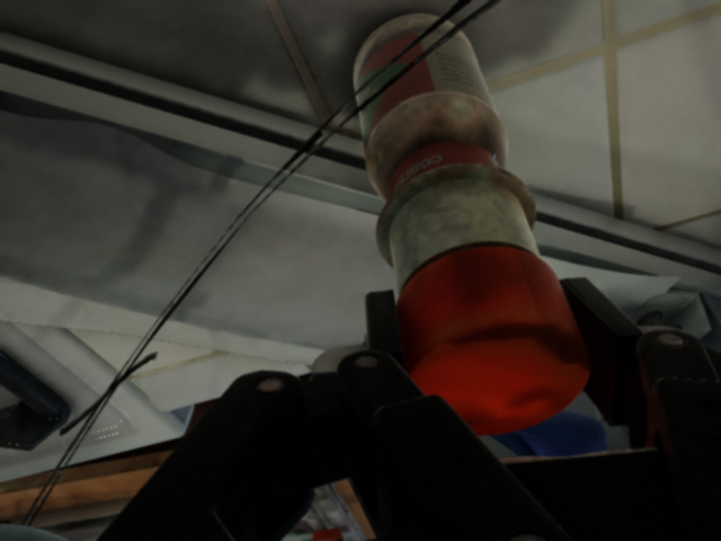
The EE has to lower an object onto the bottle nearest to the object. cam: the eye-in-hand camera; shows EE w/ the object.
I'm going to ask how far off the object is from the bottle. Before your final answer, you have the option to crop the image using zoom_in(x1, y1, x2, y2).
zoom_in(330, 140, 600, 410)
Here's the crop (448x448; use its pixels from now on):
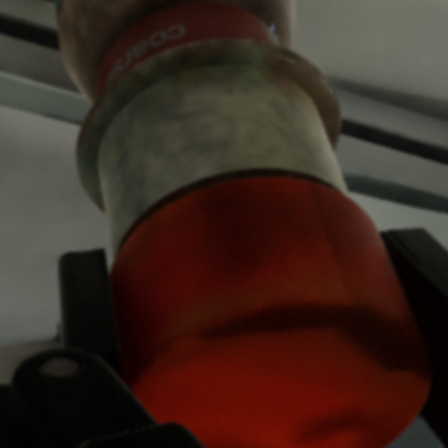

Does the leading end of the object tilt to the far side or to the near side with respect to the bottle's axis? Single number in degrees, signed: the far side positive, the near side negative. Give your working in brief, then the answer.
Leading end at (243, 279)
20 mm back along its center line: (271, 382)
If it were straight, that would be at (272, 388)
The difference has a component of 5.7 px to the near side
At about 3.75 px/mm, that's 5.7 / 3.75 = 1.5 mm
Its rear end leans asin(1.5 / 20) = 4° that way, so its leading end points to the far side
Answer: +4

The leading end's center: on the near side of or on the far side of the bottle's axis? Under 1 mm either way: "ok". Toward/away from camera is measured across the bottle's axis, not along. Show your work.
Leading end at (243, 279), bottle at (236, 255)
Gap along the axis ≈ 2.2 mm
Pushed straight on, it lands at (240, 268)
Its miss has a component of 13.9 px to the far side
Scale that way ≈ 3.98 px/mm
Offset = 13.9 / 3.98 = 3.5 mm
Answer: Far side

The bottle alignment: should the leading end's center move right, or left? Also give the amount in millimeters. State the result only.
0.0 mm

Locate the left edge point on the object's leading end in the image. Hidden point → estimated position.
(110, 312)

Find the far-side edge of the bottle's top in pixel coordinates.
(255, 324)

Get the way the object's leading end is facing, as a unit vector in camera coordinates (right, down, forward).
[-0.06, -0.68, 0.73]

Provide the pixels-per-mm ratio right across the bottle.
6.6

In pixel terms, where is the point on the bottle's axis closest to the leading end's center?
(239, 266)
